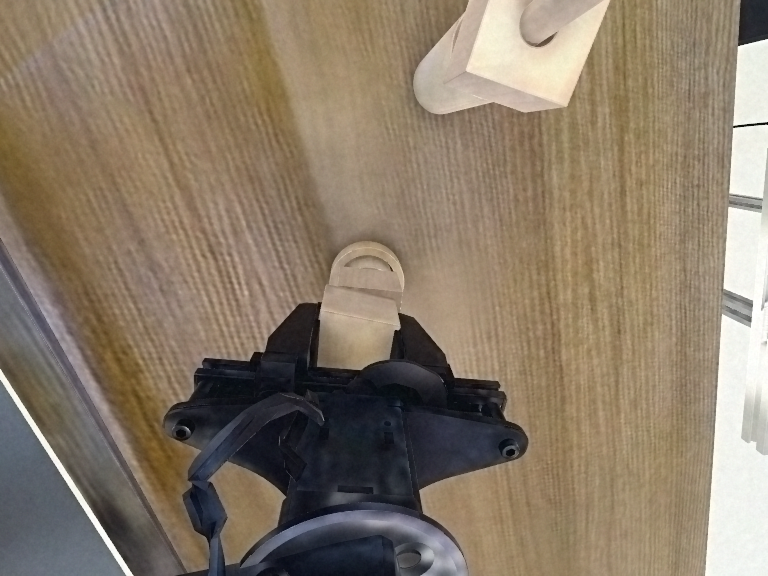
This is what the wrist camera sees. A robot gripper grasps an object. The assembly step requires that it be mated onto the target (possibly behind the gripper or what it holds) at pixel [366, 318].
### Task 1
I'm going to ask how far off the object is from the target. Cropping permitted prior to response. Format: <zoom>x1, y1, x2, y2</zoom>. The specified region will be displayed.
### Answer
<zoom>250, 230, 410, 390</zoom>
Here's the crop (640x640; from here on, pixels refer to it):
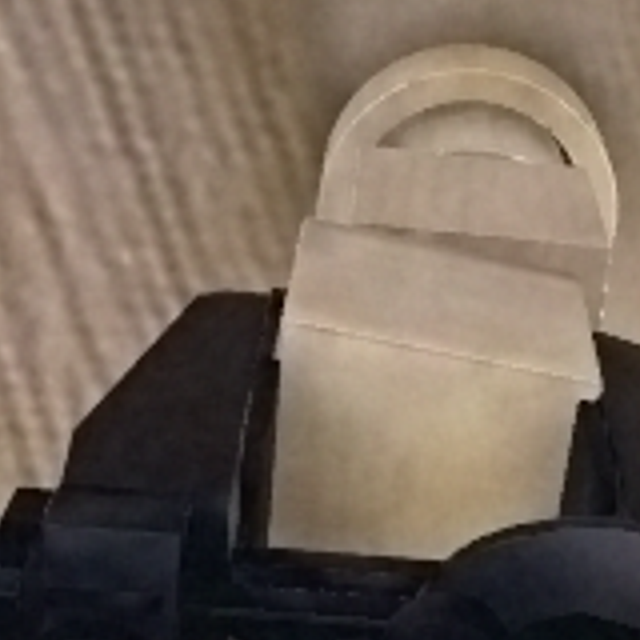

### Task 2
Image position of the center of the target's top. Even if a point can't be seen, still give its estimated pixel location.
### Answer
[467, 355]

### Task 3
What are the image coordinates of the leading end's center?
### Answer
[414, 363]

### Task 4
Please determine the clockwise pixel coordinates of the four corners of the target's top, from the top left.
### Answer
[347, 220], [614, 244], [580, 480], [326, 461]

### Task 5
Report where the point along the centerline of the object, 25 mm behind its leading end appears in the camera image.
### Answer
[411, 467]

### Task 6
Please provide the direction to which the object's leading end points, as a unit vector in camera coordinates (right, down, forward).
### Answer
[-0.06, -0.33, 0.94]

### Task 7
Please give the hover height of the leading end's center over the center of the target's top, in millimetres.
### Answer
2 mm

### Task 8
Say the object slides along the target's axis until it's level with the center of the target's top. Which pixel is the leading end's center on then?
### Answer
[414, 355]

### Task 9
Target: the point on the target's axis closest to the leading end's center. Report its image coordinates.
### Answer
[468, 363]

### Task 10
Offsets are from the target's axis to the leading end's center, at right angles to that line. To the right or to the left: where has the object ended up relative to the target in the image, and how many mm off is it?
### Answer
To the left, 6 mm

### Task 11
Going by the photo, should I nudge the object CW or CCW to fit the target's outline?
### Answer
Nudge it 7° CCW.

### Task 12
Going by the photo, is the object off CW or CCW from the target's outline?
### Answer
It's off 7° CW.

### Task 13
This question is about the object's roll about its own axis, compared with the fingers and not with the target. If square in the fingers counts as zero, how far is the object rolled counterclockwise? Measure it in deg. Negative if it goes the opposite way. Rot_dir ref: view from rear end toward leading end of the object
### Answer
-7

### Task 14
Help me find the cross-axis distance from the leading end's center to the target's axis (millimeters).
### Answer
6 mm
